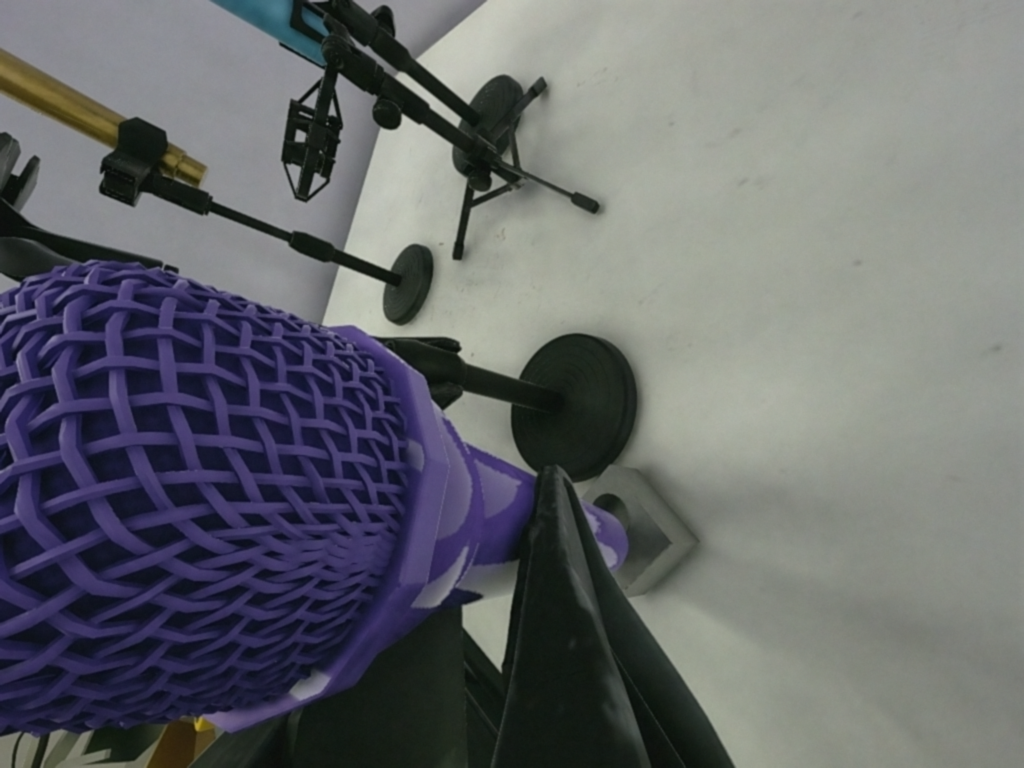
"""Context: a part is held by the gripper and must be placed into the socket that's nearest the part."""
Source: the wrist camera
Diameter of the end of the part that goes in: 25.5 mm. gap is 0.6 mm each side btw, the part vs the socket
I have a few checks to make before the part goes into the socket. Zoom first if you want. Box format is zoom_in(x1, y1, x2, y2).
zoom_in(530, 450, 710, 630)
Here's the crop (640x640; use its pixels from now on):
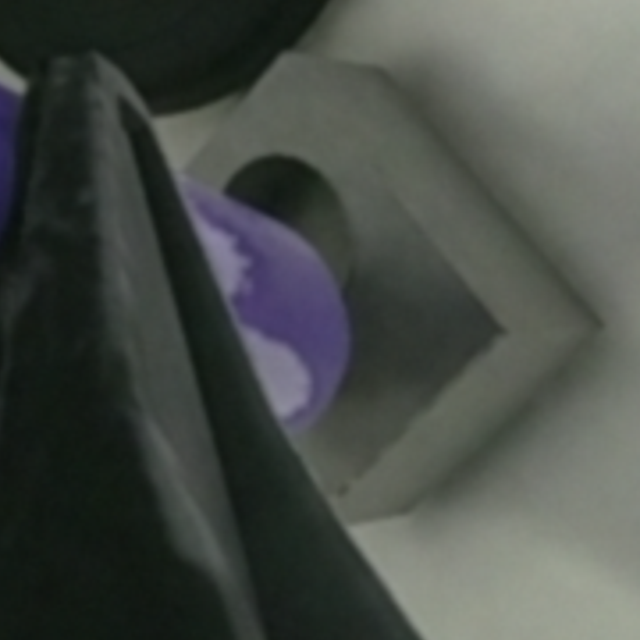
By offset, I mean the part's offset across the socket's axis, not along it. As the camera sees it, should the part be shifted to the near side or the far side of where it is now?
the far side
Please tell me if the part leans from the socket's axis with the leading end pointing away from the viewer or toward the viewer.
away
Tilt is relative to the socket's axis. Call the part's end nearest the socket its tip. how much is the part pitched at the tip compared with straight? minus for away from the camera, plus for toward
-23.3°
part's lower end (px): (266, 332)
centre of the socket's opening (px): (279, 239)
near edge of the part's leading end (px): (351, 334)
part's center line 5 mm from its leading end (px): (258, 330)
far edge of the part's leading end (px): (184, 329)
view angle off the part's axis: 12.4°
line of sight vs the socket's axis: 34.9°
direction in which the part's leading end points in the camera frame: [0.40, 0.35, 0.85]
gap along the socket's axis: 12.2 mm
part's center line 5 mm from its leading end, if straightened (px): (246, 332)
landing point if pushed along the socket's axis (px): (312, 329)
